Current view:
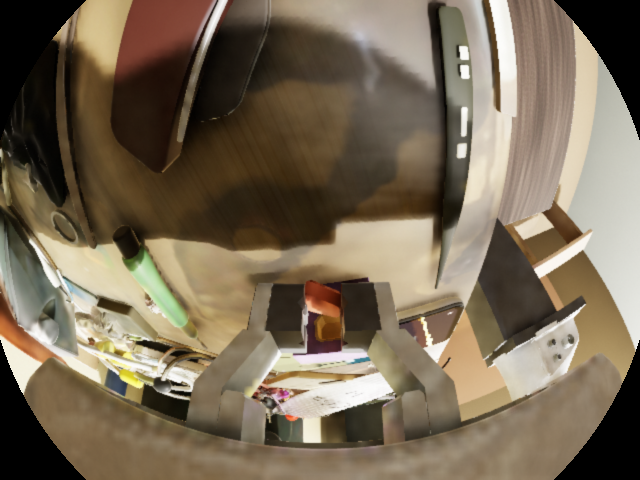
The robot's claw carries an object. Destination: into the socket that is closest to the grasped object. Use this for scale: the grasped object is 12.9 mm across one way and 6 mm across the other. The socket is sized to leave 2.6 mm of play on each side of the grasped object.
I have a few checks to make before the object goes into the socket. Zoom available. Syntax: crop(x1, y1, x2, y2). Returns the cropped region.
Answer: crop(290, 260, 390, 360)
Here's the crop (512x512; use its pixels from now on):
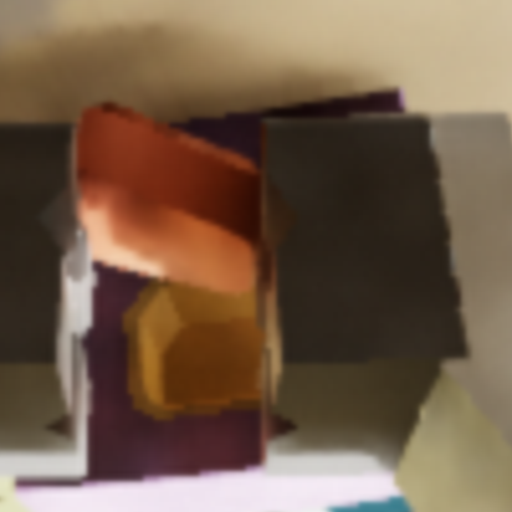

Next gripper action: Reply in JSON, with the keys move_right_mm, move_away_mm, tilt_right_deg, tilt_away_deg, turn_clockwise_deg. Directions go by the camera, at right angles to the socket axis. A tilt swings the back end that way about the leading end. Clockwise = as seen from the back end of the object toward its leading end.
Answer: {"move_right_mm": 3.0, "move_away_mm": -0.4, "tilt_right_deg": -5, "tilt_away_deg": 5, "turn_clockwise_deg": -20}

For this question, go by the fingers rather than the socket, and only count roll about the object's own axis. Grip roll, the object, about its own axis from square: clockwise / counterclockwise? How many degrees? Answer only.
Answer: clockwise, 18°
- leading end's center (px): (176, 247)
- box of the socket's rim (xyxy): [140, 263, 368, 407]
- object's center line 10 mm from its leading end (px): (164, 180)
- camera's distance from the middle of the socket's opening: 9.7 cm
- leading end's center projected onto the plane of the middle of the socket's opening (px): (215, 342)
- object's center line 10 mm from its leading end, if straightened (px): (147, 173)
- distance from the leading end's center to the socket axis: 3.0 mm
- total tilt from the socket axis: 7°
